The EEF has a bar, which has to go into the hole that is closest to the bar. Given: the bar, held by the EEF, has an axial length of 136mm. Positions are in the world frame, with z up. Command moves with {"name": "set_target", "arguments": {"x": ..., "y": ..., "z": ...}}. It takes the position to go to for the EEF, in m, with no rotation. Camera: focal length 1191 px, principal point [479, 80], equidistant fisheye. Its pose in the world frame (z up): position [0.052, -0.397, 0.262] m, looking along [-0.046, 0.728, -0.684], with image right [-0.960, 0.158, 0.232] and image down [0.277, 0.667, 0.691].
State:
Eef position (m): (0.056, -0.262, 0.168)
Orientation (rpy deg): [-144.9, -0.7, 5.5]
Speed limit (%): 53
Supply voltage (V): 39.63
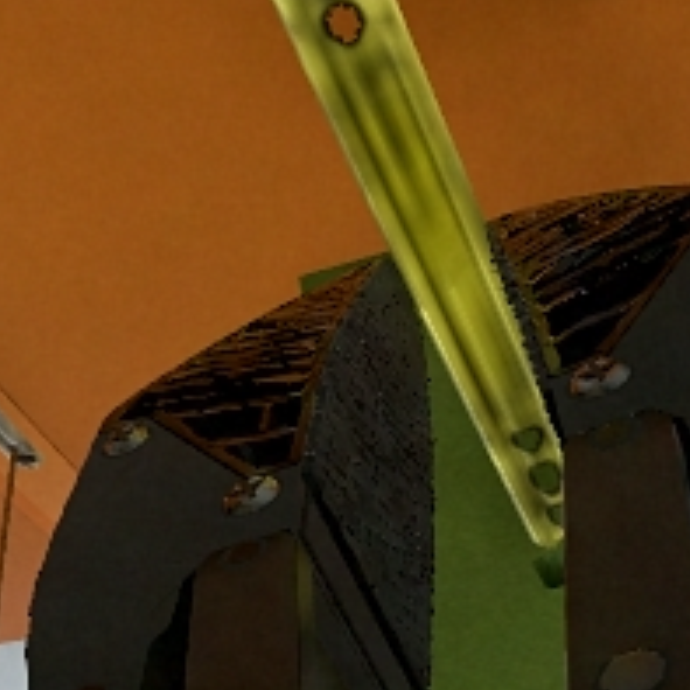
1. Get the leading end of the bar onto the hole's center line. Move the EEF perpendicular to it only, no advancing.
{"name": "set_target", "arguments": {"x": 0.055, "y": -0.262, "z": 0.170}}
